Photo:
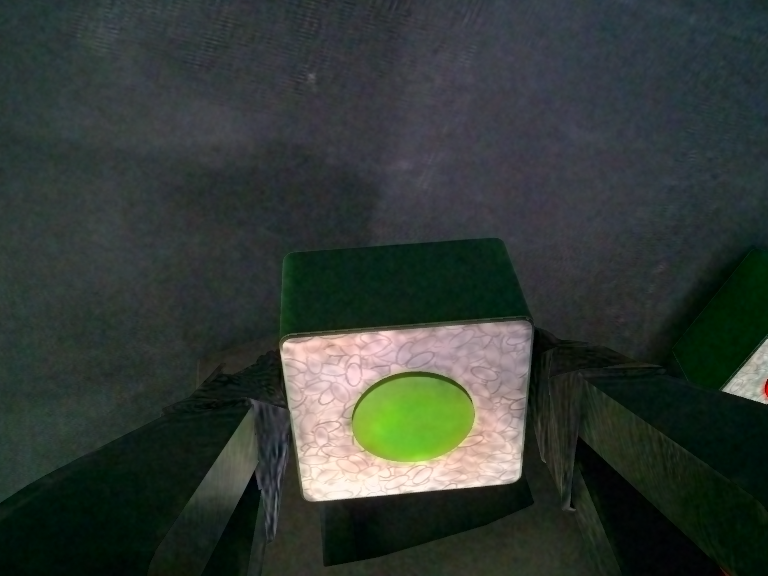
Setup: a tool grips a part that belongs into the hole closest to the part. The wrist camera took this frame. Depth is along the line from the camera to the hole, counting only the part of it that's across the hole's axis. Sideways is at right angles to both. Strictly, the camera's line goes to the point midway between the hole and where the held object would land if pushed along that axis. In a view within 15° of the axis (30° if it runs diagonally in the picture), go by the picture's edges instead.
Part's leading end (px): (405, 446)
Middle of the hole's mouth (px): (417, 482)
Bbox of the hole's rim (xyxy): [314, 400, 536, 573]
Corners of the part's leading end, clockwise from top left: (301, 413), (497, 395), (520, 484), (302, 504)
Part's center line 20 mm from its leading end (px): (402, 364)
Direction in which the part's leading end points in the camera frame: [0.04, 0.79, 0.61]
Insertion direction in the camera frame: [0.31, 0.68, 0.66]
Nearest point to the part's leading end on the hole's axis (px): (395, 441)
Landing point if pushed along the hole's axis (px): (427, 487)

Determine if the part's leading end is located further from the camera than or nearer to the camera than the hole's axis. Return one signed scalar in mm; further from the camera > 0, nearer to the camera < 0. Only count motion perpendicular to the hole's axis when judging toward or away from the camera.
-2.1

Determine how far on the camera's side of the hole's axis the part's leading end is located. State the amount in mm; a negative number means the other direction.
2.1

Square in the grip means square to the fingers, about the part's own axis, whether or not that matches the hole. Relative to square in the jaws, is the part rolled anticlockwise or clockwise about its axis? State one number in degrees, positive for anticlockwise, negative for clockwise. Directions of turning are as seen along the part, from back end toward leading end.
1

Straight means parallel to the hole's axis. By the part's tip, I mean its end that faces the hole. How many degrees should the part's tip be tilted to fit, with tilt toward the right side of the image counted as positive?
17°

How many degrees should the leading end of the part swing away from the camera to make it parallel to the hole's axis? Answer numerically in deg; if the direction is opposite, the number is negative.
0

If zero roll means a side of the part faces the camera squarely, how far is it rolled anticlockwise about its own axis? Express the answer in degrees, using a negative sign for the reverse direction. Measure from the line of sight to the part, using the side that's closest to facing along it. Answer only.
4

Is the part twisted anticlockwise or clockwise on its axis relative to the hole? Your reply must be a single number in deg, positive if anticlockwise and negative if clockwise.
-2

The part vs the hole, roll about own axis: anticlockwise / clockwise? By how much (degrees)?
2° clockwise
